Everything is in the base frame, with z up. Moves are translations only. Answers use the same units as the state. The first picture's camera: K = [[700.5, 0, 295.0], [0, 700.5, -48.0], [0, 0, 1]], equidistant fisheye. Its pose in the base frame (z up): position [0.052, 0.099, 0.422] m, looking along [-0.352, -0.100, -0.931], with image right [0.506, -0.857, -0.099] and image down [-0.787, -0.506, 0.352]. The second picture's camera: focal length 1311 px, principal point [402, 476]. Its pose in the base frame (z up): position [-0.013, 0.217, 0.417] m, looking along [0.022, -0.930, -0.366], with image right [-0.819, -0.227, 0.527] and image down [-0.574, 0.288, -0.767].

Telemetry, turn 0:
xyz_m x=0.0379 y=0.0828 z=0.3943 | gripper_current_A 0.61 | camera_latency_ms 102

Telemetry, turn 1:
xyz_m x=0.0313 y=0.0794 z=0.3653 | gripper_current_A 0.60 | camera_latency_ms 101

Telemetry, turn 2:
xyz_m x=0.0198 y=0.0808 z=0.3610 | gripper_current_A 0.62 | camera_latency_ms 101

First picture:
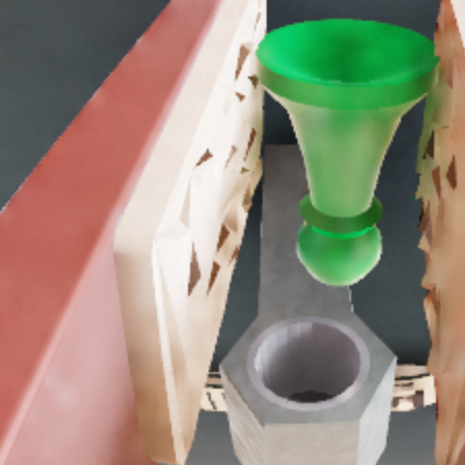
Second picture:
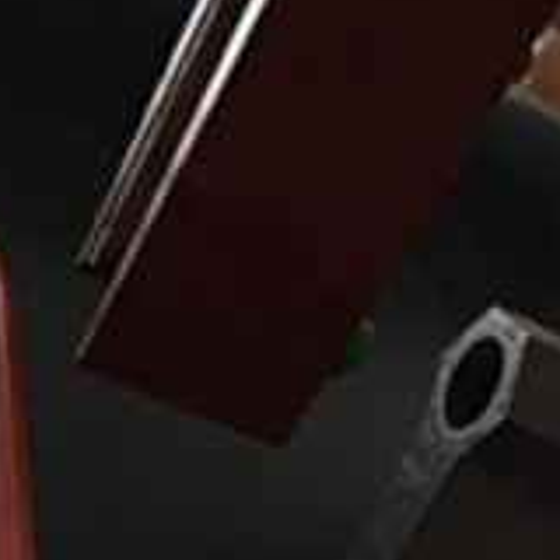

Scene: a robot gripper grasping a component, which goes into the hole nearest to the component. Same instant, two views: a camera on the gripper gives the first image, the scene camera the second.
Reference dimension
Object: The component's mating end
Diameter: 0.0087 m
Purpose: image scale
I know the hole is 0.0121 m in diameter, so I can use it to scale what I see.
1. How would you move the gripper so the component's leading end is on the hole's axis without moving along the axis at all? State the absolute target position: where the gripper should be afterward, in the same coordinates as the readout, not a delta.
x=0.0182 y=0.0834 z=0.3641

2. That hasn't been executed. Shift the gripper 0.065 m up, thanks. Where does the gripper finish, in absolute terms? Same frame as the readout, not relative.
x=0.0198 y=0.0808 z=0.4260

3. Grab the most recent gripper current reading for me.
0.62 A

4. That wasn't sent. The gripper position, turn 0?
x=0.0379 y=0.0828 z=0.3943
